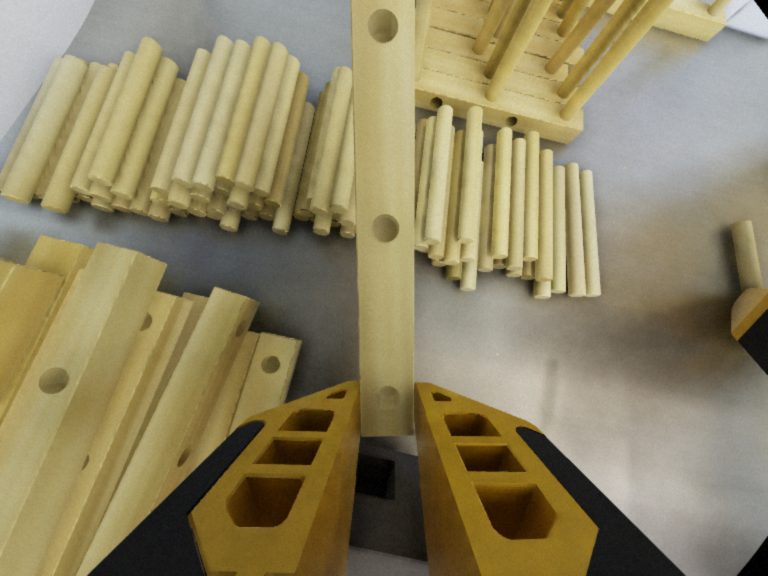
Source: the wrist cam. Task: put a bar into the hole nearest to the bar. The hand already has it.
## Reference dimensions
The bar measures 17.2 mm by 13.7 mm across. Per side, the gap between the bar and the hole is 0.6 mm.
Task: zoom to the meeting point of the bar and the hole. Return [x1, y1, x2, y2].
[220, 210, 560, 550]
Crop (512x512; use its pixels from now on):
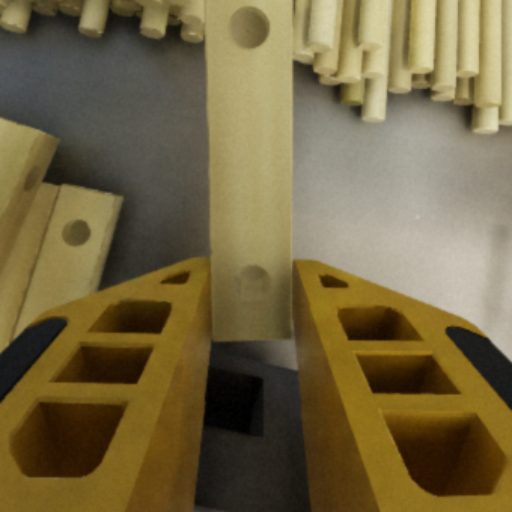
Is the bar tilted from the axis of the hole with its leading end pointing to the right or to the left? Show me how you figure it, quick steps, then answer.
Leading end at (251, 322)
50 mm back along its center line: (248, 108)
If it were straight, that would be at (315, 126)
The difference has a component of 71.4 px to the left
At about 4.87 px/mm, that's 71.4 / 4.87 = 14.7 mm
Its back end leans asin(14.7 / 50) = 17° that way, so its leading end points to the right
So: Right
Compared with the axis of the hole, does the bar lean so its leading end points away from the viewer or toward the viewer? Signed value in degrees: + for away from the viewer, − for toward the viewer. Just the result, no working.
-8
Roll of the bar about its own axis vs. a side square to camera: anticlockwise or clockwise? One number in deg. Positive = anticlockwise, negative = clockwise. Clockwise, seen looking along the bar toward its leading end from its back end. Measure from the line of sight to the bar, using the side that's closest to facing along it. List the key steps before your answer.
Across its leading end, its midline runs from (214, 323) to (288, 321)
Square to the camera, that would run from (214, 322) to (288, 321)
So it's rolled about 2° anticlockwise
So: 2
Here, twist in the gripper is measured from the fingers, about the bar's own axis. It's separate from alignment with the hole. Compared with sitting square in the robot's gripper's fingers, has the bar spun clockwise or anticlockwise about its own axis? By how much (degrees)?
2° anticlockwise
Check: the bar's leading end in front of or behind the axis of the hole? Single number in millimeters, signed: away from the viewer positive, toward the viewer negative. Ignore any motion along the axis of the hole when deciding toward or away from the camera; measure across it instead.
2.7
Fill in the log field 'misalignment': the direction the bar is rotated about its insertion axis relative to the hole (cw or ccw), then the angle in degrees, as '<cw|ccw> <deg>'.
ccw 2
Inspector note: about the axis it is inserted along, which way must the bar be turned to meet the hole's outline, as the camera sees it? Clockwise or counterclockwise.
clockwise
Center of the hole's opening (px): (226, 397)
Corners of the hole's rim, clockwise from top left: (194, 362), (263, 378), (263, 438), (184, 420)
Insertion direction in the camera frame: [-0.24, 0.92, 0.32]
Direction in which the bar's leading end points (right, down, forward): [0.01, 0.99, 0.13]
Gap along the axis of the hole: 21.7 mm
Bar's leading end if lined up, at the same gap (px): (248, 330)
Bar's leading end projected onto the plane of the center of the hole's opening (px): (229, 388)
